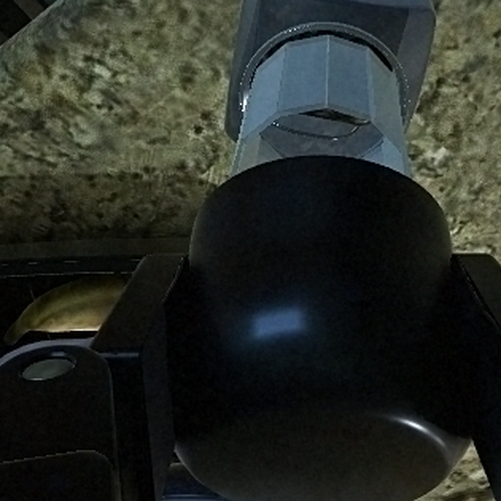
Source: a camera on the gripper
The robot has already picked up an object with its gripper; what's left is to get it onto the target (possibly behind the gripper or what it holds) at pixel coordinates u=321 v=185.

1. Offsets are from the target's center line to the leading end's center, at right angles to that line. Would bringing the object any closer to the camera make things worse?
Yes
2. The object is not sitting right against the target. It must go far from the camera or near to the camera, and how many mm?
Far from the camera, by 6.6 mm.
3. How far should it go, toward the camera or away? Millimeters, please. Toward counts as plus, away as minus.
-6.6 mm
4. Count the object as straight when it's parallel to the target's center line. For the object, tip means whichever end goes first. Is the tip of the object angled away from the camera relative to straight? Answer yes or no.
no
